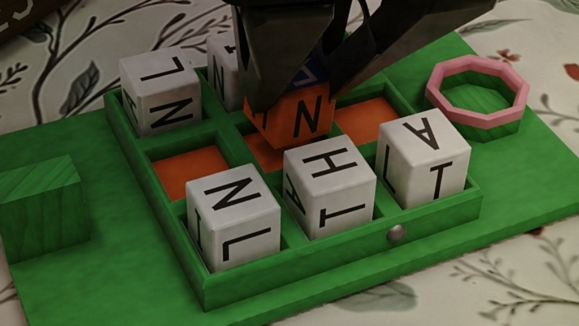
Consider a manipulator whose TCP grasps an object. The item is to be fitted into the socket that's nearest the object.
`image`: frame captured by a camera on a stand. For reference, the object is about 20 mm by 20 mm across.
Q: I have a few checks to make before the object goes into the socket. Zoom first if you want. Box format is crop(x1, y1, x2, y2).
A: crop(210, 30, 390, 210)
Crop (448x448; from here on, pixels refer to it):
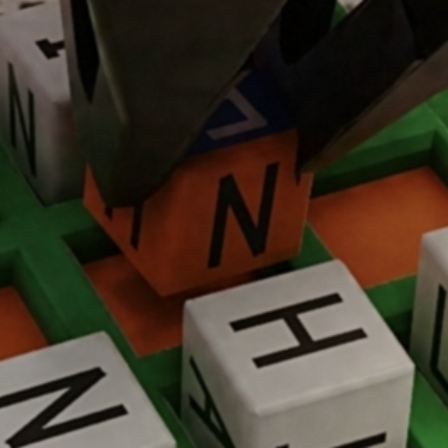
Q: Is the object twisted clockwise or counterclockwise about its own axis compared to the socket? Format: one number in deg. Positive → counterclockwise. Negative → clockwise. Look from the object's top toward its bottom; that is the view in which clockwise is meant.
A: 6
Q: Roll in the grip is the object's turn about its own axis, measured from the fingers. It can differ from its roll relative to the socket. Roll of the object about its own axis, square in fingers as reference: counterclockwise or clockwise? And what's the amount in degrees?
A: counterclockwise, 13°
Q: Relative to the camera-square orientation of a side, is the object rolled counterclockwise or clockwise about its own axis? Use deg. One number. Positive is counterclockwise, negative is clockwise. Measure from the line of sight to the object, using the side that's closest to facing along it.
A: 35
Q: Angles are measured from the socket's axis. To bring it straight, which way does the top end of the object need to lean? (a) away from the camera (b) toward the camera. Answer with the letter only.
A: b
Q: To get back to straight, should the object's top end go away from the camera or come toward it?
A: Toward
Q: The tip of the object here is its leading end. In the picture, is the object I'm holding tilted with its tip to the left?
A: Yes
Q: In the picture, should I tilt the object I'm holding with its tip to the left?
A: No
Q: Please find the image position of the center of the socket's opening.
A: (186, 268)
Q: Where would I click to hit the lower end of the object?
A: (190, 233)
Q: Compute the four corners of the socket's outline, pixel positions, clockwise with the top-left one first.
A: (60, 235), (231, 187), (314, 301), (137, 355)
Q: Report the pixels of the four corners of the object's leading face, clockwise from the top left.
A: (78, 205), (218, 167), (303, 261), (160, 303)
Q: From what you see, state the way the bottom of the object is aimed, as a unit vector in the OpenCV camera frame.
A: [-0.11, 0.75, 0.65]
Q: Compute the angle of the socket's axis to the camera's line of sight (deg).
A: 48°
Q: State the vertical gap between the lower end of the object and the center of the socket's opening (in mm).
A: 6 mm
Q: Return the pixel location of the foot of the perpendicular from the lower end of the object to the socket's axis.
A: (187, 231)
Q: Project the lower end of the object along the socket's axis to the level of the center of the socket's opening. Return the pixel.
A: (189, 269)
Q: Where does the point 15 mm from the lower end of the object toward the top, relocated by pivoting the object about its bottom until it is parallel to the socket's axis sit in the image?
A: (192, 135)
